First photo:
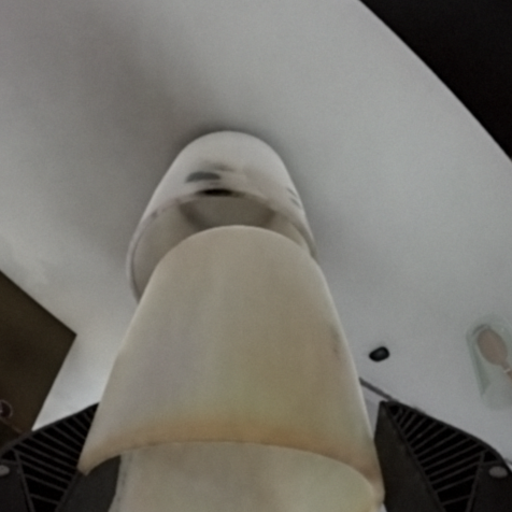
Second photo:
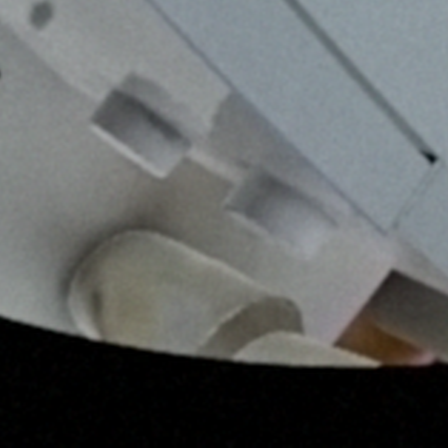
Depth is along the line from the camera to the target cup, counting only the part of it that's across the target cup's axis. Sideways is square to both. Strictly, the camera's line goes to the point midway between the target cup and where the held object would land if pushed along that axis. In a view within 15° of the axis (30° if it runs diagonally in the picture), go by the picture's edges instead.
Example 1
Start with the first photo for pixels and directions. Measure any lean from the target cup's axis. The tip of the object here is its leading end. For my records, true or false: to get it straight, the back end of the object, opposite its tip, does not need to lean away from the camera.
True

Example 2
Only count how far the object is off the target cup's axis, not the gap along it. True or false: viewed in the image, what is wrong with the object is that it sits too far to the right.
True

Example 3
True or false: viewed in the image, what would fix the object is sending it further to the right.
False

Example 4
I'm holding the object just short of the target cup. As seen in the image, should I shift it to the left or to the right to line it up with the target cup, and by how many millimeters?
To the left, 7 mm

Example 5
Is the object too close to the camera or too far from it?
Too close
